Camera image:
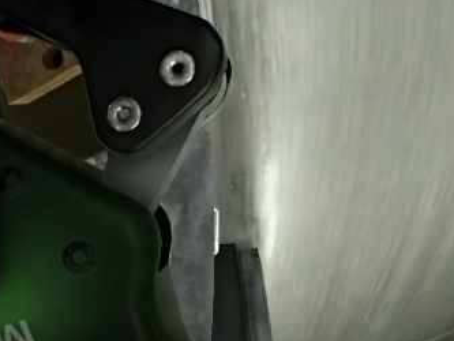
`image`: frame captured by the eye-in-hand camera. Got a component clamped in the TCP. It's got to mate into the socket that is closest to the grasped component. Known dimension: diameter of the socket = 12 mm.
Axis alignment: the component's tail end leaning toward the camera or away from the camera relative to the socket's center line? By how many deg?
Hard to tell from this view: somewhere between 24 degrees toward and 6 degrees away. A closer look or another angle would help.
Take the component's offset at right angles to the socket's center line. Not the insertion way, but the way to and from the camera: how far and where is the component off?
5 mm too close to the camera
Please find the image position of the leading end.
(35, 42)
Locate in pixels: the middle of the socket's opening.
(52, 58)
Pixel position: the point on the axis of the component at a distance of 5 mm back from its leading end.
(30, 39)
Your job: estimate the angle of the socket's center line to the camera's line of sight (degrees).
27
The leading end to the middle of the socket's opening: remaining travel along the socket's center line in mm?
29 mm
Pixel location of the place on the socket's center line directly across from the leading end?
(24, 55)
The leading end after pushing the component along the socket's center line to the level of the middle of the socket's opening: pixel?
(62, 46)
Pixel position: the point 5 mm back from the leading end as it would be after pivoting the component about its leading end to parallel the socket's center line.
(29, 41)
